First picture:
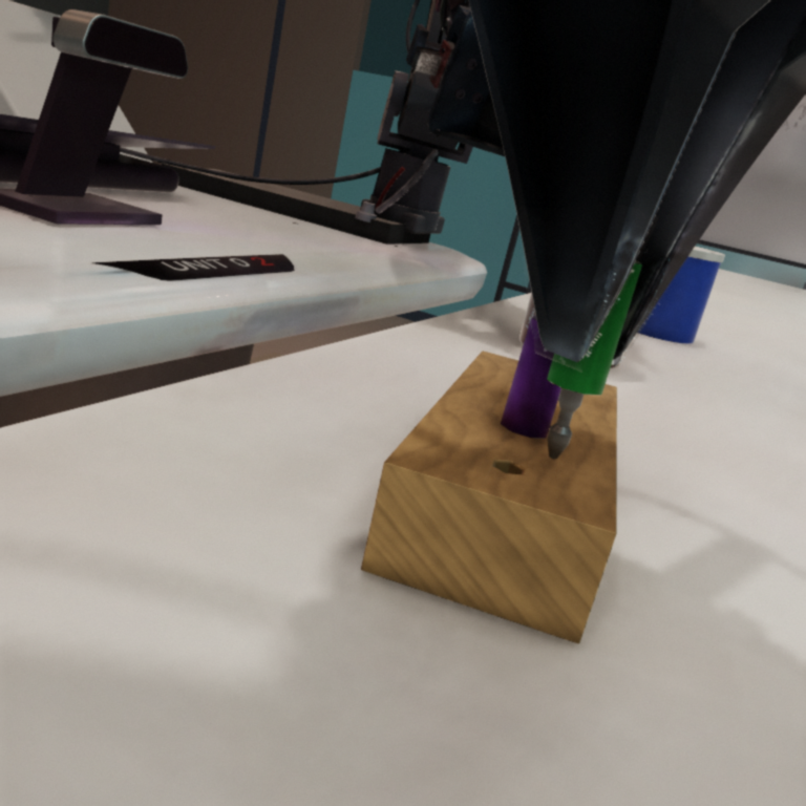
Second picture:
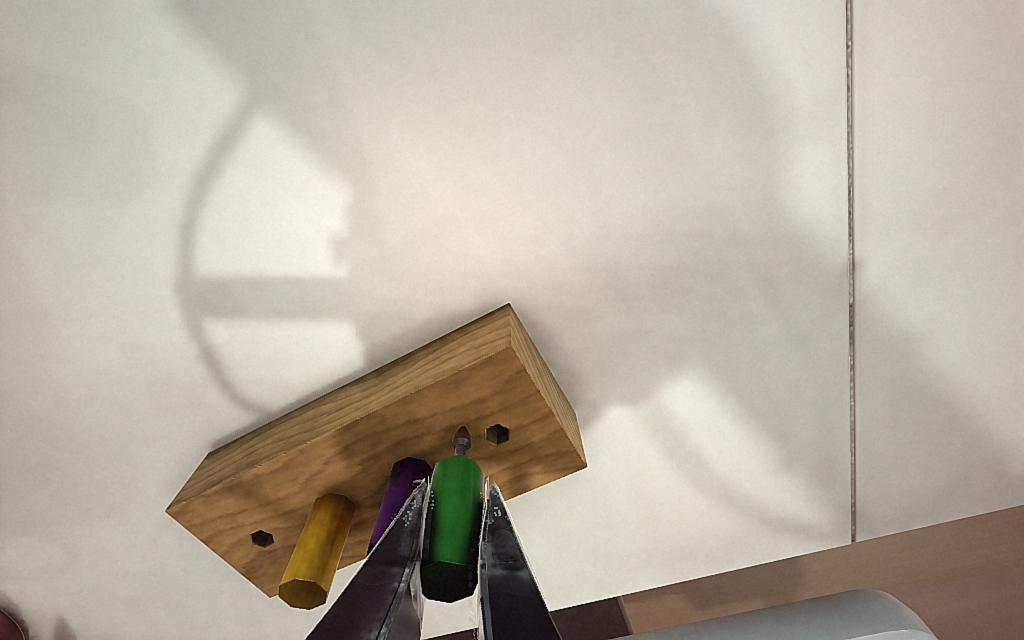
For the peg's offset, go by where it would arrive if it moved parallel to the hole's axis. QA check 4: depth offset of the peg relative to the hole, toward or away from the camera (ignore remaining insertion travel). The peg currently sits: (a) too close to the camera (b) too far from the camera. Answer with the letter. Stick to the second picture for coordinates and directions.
a
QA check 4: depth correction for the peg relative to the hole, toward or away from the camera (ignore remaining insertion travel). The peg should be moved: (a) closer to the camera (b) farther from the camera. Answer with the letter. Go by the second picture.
b
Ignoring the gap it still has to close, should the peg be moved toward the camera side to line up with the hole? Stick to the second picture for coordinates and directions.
No
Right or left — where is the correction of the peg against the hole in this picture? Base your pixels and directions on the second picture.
Right
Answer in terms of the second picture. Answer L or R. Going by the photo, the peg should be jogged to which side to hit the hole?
R
